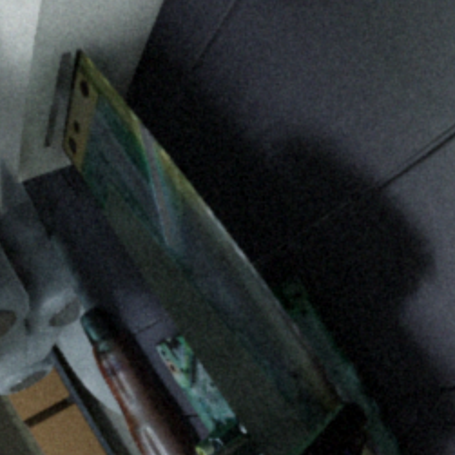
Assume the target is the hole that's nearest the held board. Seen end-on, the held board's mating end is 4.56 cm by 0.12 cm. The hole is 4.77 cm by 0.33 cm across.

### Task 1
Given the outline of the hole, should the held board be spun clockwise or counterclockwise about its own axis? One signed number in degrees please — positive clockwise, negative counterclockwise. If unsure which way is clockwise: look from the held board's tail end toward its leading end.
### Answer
1
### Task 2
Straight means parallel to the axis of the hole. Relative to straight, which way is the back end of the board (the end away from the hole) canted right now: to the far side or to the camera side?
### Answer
Camera side
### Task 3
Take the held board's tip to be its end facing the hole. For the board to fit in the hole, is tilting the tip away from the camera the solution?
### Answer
No
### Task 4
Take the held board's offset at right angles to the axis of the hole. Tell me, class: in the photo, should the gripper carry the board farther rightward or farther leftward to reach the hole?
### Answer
It should carry it farther leftward.
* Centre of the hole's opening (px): (55, 105)
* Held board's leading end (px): (69, 102)
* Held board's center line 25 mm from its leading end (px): (102, 149)
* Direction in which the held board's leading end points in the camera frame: [-0.52, -0.76, 0.40]
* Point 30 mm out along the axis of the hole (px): (96, 167)
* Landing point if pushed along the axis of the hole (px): (66, 97)
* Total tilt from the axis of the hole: 7°
